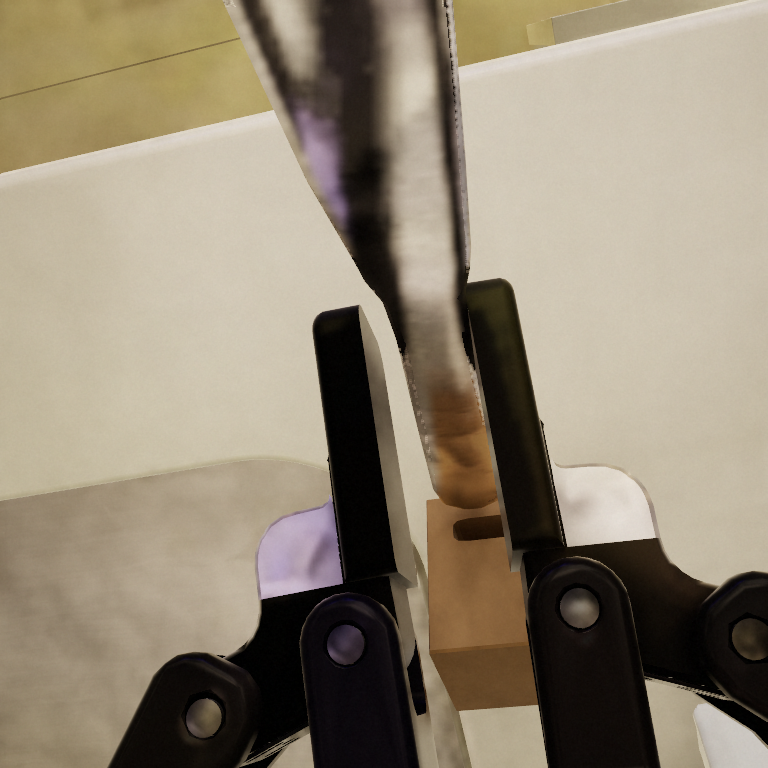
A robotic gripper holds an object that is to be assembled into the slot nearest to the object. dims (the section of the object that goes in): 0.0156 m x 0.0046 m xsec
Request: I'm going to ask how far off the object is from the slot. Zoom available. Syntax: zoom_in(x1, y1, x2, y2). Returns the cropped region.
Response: zoom_in(320, 270, 660, 610)
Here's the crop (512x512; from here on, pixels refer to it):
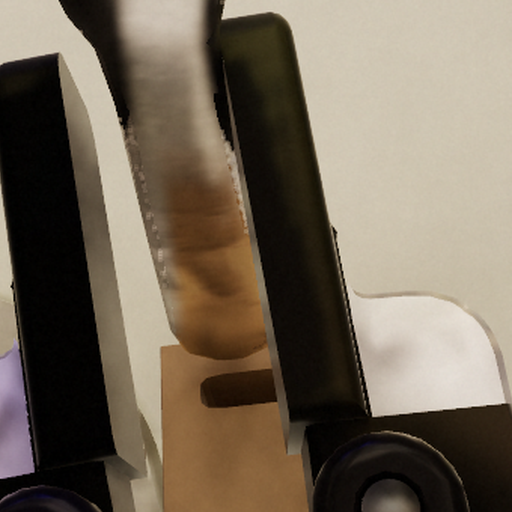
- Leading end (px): [230, 350]
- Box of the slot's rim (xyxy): [200, 367, 307, 407]
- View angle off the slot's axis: 32°
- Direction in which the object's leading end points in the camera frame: [0.15, 0.37, 0.92]
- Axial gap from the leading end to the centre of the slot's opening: 4 mm
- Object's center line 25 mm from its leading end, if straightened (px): [202, 259]
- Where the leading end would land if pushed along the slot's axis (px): [234, 363]
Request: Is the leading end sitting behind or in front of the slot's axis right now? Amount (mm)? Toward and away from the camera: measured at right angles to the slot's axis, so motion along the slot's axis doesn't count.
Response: 5 mm behind
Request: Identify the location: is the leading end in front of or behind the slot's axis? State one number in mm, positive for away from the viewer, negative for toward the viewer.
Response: 5
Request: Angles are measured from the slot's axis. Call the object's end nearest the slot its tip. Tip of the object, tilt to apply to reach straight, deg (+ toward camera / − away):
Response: 19°
